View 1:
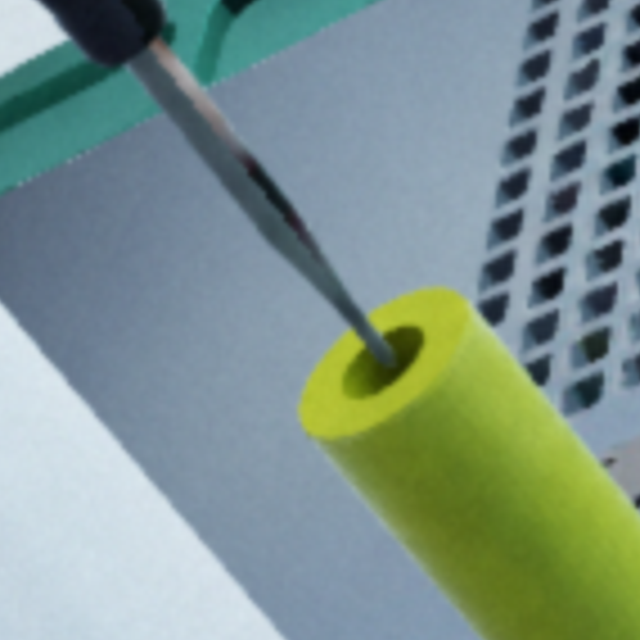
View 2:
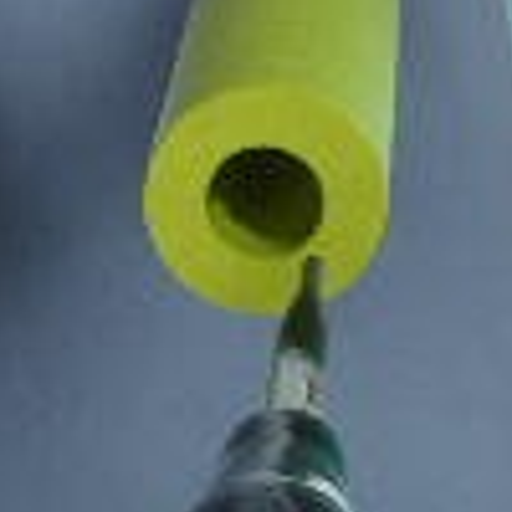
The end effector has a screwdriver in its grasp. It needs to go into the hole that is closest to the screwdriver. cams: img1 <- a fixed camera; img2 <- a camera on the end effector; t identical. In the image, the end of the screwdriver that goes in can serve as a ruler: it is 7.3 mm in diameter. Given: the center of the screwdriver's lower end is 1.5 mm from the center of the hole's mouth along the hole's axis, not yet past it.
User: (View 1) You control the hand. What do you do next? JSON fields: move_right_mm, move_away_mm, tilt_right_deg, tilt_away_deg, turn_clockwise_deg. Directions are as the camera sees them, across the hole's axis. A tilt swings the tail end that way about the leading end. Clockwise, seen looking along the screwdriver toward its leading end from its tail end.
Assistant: {"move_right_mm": -0.4, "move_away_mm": 4.8, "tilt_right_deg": -1, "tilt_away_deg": -2, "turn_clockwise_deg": 0}
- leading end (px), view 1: (394, 367)
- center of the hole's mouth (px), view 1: (382, 362)
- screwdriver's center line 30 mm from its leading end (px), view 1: (168, 82)
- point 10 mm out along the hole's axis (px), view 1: (309, 273)
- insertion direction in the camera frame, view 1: [0.58, 0.67, 0.47]
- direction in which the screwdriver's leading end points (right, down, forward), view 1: [0.57, 0.69, 0.44]
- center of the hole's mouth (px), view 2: (264, 202)
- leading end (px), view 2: (314, 258)
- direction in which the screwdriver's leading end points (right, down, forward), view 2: [0.05, -0.22, 0.97]
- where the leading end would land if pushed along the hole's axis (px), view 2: (315, 250)
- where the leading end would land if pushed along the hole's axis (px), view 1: (405, 380)
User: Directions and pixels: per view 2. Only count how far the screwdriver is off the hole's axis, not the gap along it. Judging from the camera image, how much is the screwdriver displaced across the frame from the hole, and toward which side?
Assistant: 3.8 mm toward the right
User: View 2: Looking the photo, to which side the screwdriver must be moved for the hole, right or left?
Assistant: Left
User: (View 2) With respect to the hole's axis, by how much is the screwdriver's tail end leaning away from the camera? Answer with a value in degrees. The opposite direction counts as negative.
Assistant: -2
